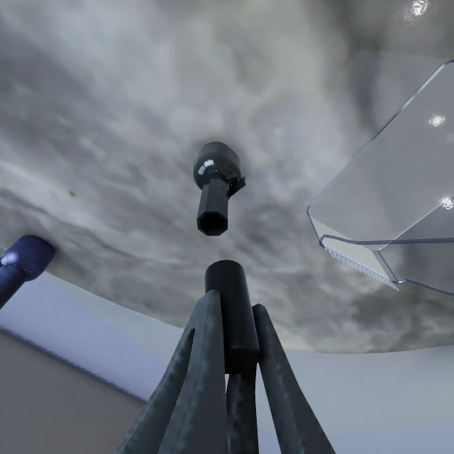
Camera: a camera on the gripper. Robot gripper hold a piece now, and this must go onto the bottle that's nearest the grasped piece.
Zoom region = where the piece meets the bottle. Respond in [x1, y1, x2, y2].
[100, 130, 350, 380]
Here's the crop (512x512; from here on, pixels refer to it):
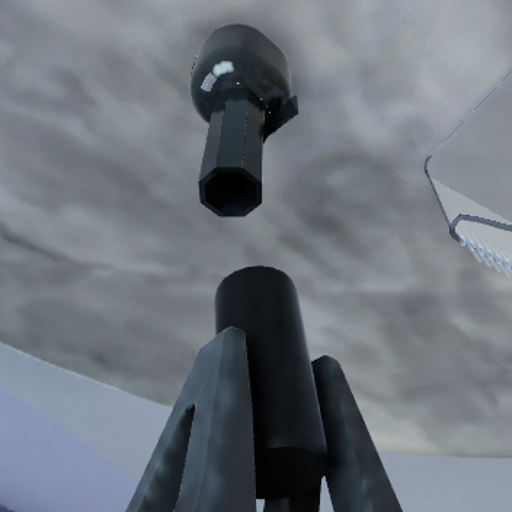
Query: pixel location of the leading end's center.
[255, 297]
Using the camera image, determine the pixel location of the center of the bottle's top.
[230, 193]
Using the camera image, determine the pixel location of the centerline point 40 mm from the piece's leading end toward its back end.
[275, 452]
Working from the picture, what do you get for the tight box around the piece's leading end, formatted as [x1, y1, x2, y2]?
[214, 265, 297, 326]
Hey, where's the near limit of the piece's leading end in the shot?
[258, 265]
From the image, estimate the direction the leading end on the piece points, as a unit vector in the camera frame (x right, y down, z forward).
[-0.10, -0.55, 0.83]
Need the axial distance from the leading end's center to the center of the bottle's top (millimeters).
12.2 mm
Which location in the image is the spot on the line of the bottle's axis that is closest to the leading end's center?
[227, 226]
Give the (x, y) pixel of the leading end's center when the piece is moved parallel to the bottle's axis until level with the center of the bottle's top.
[257, 262]
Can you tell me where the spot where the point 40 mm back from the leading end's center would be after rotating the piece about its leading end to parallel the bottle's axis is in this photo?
[250, 461]
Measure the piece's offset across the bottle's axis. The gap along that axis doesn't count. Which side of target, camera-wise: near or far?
Far.
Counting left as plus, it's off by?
-7.8 mm
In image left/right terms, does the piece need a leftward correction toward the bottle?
Yes
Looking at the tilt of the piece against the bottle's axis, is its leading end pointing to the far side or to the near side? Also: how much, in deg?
Far side, 5°
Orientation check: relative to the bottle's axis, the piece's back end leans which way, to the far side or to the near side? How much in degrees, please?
Near side, 5°
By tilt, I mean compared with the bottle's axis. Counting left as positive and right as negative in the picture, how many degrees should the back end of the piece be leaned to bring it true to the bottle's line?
6°
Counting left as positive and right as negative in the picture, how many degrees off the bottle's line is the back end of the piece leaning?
-6°
